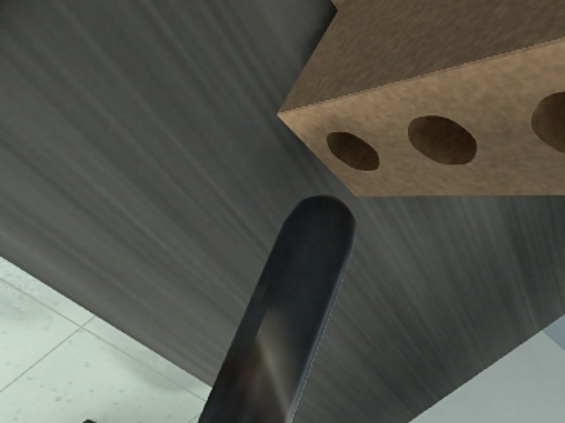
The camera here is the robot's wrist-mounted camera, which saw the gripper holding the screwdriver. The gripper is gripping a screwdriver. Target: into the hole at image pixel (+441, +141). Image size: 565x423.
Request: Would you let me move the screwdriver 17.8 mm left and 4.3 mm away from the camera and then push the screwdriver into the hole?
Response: No. That move goes the wrong way. Tilt the screwdriver's back end 7 degrees left and 9 degrees away from the camera, pivoting on its leading end. Move the screwdriver 17.8 mm right and 4.3 mm away from the camera. Then push it straight in.
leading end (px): (332, 201)
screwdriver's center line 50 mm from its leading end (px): (259, 385)
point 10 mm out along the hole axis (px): (425, 171)
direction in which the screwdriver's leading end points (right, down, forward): [0.35, -0.89, 0.30]
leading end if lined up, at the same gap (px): (390, 239)
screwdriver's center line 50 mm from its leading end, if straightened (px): (236, 375)
